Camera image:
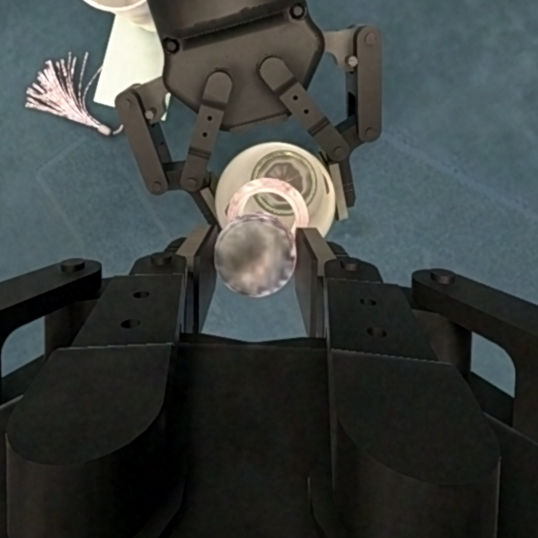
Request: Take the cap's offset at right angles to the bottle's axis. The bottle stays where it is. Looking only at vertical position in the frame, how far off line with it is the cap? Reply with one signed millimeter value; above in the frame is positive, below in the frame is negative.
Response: -9.3 mm

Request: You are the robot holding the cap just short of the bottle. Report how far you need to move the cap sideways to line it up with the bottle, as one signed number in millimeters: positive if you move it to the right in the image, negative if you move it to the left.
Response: +3.3 mm

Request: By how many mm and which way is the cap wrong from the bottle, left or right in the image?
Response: 3.3 mm left
